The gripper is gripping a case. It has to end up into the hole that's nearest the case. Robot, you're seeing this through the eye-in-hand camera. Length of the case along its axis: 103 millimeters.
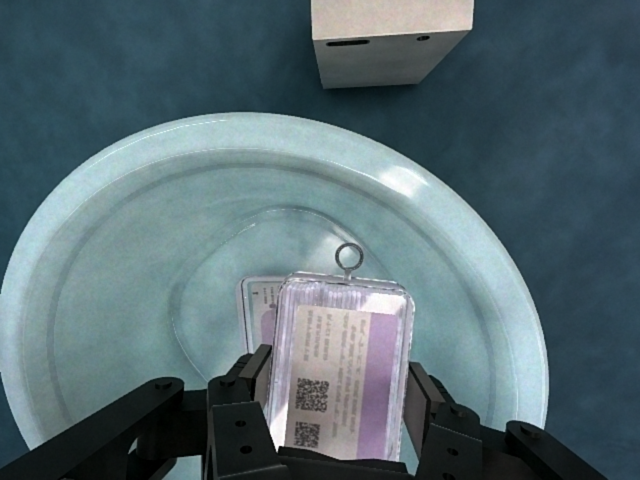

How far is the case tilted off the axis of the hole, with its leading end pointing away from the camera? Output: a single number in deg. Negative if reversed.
+13
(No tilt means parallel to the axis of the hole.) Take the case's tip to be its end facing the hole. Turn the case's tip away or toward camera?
toward
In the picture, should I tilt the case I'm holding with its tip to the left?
Yes
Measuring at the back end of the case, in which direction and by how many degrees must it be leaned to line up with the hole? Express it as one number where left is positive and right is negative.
-7°
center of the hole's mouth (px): [347, 43]
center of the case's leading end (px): [350, 242]
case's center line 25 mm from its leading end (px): [344, 299]
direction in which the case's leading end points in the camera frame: [0.10, -0.99, -0.02]
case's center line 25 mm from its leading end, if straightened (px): [351, 295]
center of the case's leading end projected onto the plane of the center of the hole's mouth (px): [348, 43]
